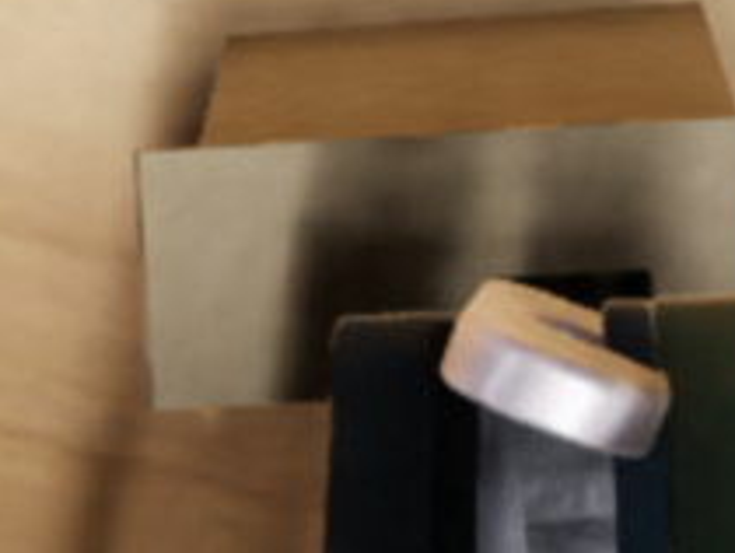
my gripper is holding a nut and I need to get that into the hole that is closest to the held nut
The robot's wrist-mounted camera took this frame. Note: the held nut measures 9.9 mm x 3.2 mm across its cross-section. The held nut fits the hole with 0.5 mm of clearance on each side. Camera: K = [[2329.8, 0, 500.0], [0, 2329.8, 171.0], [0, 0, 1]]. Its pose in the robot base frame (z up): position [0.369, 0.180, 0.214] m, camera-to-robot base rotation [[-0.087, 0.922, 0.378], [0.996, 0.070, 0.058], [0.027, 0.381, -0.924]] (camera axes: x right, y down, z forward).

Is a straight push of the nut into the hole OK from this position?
No. Roll the nut 25° counterclockwise, as seen from its rear end. Then guide it straight in.
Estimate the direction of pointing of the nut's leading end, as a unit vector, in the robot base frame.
[0.34, 0.11, -0.94]
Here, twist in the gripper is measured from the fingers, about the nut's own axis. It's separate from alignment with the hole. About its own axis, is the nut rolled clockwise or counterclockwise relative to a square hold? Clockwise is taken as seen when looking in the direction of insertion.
Clockwise
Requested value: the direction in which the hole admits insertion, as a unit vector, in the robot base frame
[0.36, 0.09, -0.93]
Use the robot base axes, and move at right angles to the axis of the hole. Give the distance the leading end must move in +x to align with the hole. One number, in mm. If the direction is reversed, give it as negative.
0
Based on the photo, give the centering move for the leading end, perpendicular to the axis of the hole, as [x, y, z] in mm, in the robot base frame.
[0.4, -0.1, 0.1]
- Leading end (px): (567, 333)
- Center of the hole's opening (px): (566, 309)
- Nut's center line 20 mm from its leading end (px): (555, 383)
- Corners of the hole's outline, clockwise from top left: (474, 279), (654, 269), (658, 339), (478, 349)
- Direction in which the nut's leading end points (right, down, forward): [0.05, -0.04, 1.00]
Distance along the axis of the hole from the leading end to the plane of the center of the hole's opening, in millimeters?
Unclear from nearly end-on: roughly 14 to 29 mm. A look from the side would settle it.
